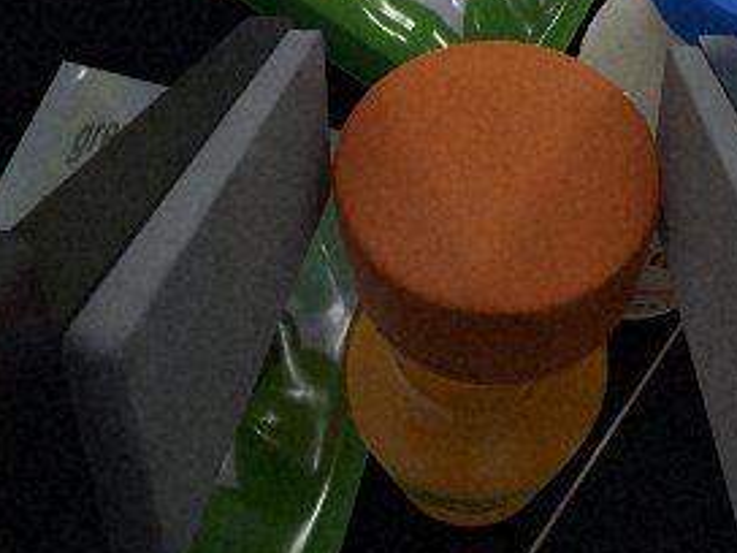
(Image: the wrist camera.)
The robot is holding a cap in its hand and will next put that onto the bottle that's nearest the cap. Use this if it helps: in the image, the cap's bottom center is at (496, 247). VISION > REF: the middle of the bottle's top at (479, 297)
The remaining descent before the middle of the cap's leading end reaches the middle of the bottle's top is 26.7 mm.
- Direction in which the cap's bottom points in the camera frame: [-0.06, 0.53, 0.84]
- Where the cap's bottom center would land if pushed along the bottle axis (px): (490, 311)
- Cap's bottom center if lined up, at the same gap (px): (483, 229)
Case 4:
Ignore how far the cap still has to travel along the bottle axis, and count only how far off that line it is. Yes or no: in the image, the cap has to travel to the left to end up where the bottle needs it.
Yes
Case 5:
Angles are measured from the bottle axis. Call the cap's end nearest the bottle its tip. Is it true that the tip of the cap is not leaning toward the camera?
No
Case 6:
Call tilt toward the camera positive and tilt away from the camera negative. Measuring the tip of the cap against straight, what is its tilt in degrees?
+8°
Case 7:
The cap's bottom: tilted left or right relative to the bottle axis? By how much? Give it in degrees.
Right, 1 deg
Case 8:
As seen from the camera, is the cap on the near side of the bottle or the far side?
near
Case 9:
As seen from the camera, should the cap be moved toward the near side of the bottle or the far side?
far
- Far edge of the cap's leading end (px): (504, 129)
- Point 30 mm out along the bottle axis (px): (483, 219)
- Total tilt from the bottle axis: 8 deg
